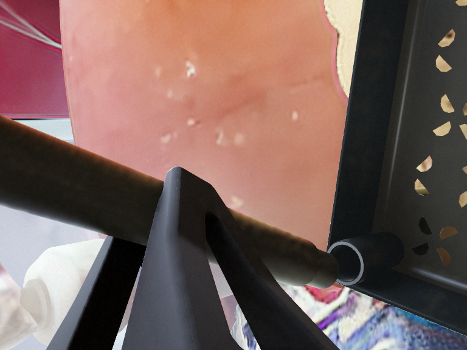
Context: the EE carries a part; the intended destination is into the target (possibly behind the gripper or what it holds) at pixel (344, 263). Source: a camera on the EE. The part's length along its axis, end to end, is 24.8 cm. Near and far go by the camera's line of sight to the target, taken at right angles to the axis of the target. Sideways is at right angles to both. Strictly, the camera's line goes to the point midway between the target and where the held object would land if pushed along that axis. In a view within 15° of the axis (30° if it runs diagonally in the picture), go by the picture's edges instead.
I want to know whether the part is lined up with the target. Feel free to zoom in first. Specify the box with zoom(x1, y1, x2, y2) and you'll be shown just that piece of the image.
zoom(270, 210, 410, 350)
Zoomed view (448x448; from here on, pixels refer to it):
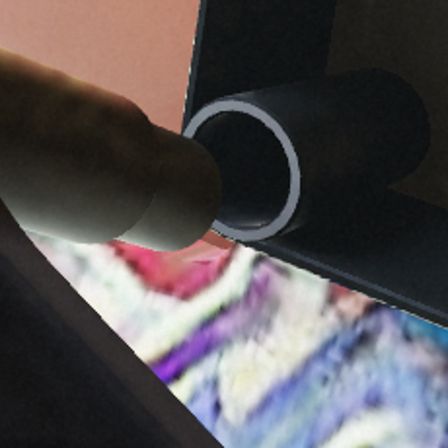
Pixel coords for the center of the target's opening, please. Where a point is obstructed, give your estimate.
(238, 170)
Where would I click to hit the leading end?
(171, 193)
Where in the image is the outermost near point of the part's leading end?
(223, 180)
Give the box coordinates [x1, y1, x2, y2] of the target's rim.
[190, 112, 288, 228]
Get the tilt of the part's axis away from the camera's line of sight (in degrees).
30
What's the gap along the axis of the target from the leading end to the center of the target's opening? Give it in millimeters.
13.4 mm
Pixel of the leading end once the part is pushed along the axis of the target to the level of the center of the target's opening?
(235, 172)
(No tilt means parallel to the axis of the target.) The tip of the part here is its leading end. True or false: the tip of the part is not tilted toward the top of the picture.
True
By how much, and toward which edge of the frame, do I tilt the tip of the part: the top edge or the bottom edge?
18° toward the top edge
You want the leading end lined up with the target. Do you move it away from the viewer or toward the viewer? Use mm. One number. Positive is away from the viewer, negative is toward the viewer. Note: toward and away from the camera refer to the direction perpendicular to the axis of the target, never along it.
-0.5
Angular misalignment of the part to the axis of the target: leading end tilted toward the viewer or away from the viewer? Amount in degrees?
12° away
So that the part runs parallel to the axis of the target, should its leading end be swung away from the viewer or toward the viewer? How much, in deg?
12° toward
